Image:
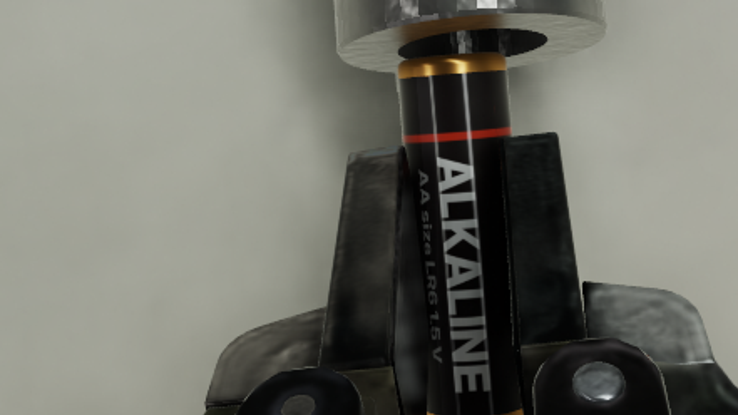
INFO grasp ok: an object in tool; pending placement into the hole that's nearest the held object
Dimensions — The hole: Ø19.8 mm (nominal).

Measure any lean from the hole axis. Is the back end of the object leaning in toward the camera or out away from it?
away
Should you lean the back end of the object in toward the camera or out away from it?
toward
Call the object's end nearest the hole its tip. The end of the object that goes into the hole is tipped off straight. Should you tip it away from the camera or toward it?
away
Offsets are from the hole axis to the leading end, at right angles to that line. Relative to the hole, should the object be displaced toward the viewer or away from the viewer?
Away from the viewer
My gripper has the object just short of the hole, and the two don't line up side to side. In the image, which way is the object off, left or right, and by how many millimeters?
Left, 2.9 mm
